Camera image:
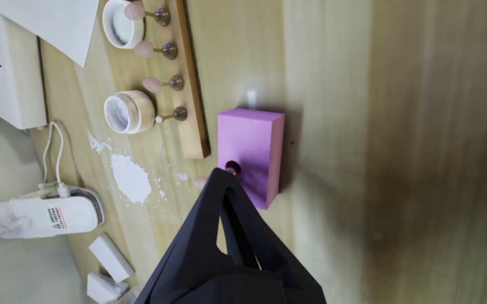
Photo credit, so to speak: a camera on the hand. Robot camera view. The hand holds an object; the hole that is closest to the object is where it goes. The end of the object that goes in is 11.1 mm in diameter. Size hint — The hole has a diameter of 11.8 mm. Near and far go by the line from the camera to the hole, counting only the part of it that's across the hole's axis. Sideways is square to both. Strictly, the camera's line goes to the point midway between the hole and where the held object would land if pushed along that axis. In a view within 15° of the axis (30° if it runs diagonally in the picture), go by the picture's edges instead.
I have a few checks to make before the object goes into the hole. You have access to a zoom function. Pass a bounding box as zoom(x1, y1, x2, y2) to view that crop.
zoom(170, 130, 270, 230)
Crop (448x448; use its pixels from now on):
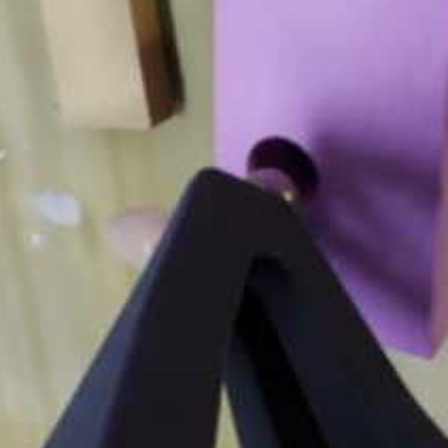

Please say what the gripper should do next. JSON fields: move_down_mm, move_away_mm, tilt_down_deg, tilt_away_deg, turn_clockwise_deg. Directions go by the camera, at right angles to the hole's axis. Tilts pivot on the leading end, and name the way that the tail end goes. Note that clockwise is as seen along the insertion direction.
{"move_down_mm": -2.8, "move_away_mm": -2.5, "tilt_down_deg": 14, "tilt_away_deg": 0, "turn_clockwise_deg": 0}
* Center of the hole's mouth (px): (282, 175)
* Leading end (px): (273, 206)
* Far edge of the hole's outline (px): (256, 195)
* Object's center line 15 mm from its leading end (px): (203, 227)
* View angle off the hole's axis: 36.6 deg
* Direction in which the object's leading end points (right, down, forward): [0.58, -0.10, 0.81]
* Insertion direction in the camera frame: [0.44, -0.30, 0.85]
